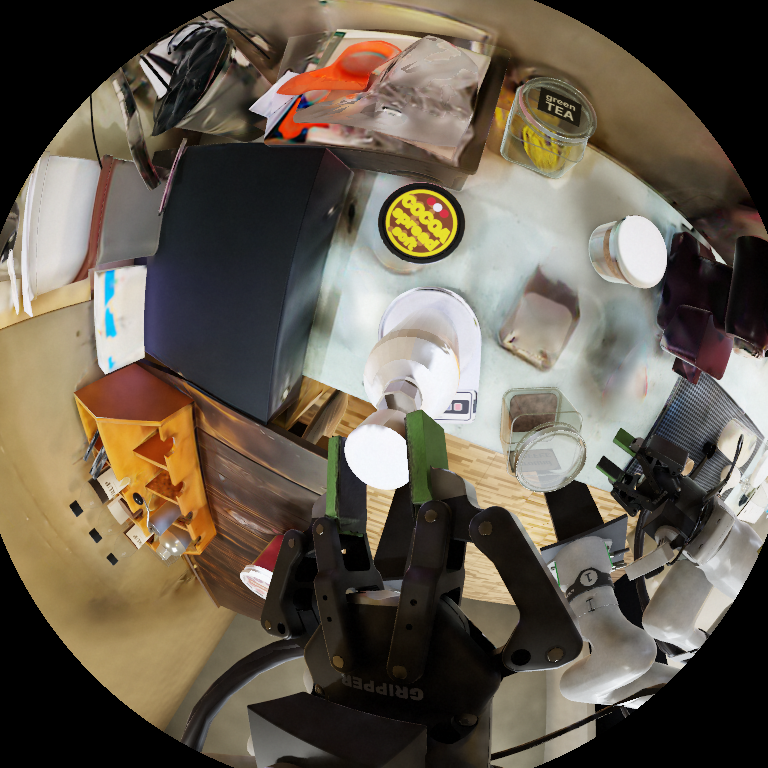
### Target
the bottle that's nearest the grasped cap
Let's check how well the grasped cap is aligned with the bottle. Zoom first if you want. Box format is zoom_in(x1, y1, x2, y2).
zoom_in(300, 360, 470, 530)
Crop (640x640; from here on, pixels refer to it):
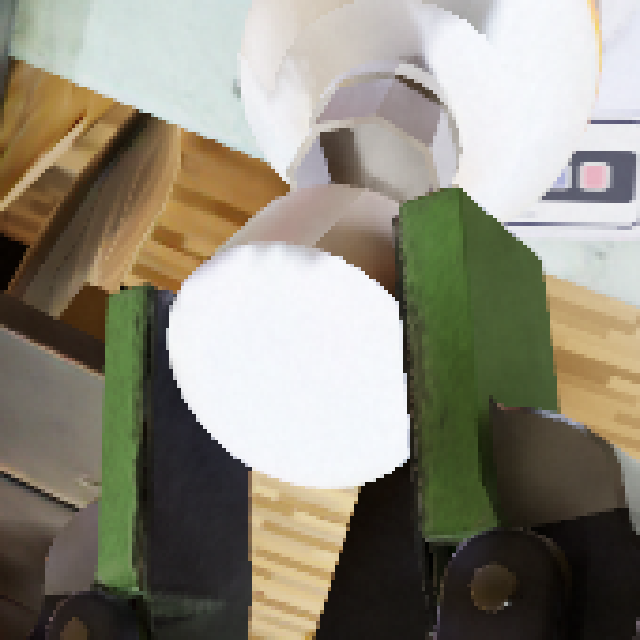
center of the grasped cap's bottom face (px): [347, 302]
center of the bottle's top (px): [364, 189]
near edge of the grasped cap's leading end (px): [390, 197]
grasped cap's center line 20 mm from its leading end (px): [289, 379]
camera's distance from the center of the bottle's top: 18.0 cm
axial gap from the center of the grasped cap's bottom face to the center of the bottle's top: 43 mm
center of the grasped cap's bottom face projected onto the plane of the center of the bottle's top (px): [399, 163]
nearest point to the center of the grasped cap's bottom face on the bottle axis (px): [305, 331]
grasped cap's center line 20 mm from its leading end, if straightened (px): [313, 395]
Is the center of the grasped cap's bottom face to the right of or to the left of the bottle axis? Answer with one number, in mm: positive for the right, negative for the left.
4
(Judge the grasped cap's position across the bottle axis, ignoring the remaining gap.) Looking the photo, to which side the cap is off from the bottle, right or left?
Right
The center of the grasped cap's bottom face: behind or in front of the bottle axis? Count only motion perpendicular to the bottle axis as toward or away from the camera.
in front
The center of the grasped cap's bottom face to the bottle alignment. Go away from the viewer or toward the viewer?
away
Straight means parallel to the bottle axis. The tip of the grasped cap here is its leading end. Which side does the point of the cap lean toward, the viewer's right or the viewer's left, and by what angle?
The viewer's right, 9°
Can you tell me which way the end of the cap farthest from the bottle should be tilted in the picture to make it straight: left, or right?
Right
